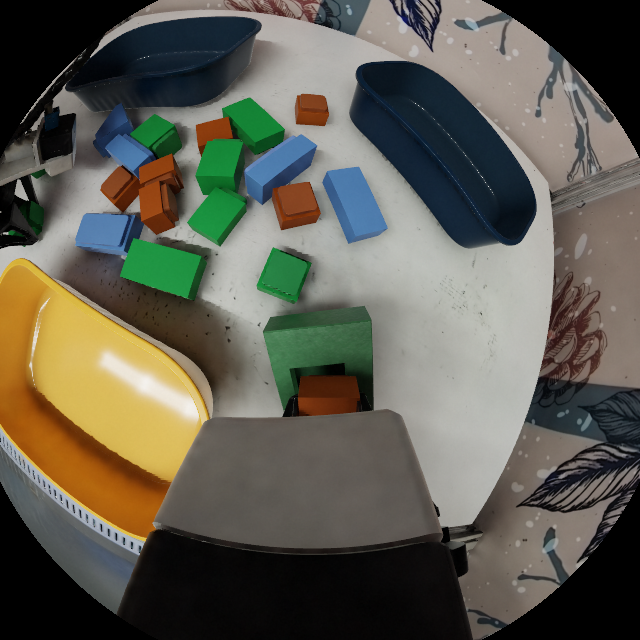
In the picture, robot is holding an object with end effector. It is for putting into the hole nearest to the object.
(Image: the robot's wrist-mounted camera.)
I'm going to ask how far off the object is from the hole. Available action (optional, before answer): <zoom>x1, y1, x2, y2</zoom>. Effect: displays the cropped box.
<zoom>250, 300, 380, 430</zoom>
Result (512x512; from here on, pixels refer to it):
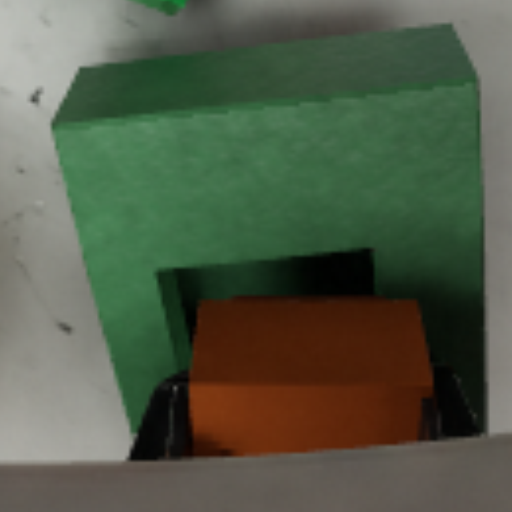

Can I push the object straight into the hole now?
Not yet. Twist the object 7 deg counterclockwise, as seen from its rear end. Shift the object 4.5 mm left. Then push it straight in.

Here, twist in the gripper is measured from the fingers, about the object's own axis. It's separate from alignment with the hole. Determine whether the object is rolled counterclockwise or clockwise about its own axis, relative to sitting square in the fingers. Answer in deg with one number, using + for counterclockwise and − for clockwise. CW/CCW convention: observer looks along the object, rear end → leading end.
-5

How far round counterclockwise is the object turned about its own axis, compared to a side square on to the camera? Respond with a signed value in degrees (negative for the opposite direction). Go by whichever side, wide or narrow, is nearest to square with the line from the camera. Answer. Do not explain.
-2

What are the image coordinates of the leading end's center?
(306, 362)

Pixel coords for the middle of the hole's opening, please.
(278, 346)

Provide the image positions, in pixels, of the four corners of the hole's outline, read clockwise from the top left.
(154, 270), (375, 247), (389, 412), (192, 431)

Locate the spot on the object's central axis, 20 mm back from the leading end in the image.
(308, 450)

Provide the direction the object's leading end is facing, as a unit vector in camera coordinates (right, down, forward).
[0.01, -0.39, 0.92]

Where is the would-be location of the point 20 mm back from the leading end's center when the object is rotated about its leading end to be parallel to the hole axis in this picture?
(310, 448)

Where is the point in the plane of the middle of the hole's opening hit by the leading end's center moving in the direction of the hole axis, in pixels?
(306, 348)
